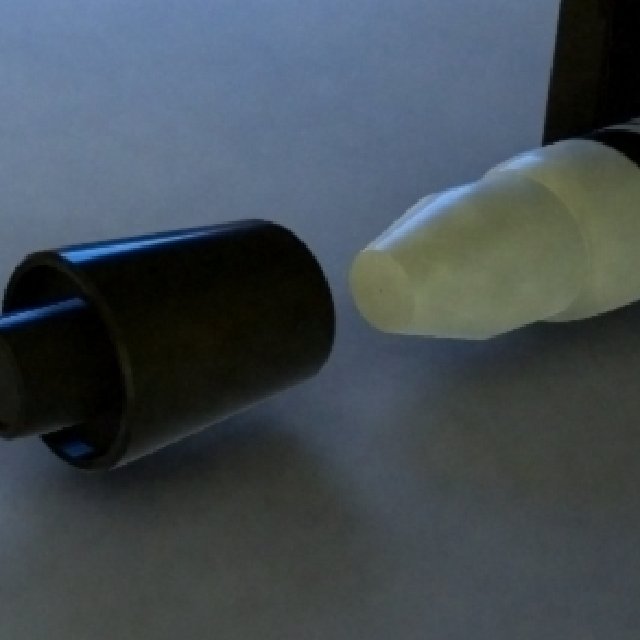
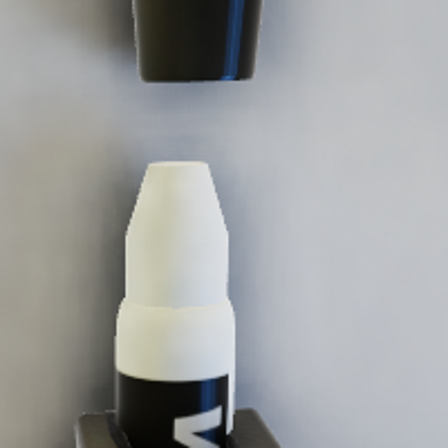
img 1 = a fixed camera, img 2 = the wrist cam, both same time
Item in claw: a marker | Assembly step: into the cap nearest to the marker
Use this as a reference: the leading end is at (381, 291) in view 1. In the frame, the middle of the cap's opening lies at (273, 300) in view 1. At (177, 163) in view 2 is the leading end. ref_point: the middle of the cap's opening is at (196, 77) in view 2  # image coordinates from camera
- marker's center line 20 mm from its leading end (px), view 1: (531, 242)
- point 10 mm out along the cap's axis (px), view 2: (194, 155)
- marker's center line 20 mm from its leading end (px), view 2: (175, 307)
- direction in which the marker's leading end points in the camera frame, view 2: [-0.02, -0.95, -0.32]
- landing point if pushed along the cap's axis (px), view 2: (179, 77)
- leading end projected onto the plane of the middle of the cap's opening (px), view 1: (289, 318)
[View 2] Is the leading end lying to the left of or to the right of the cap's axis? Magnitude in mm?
2.3 mm left
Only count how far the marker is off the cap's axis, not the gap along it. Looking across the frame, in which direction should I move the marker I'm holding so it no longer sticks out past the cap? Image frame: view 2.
To the right.
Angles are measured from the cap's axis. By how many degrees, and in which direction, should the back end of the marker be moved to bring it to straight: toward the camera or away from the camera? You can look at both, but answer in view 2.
2°, away from the camera
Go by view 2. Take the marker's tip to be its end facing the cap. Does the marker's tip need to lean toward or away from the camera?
It needs to lean toward the camera.
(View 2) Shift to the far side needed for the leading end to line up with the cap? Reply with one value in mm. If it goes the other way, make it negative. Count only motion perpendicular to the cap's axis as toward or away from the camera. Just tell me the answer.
-0.4
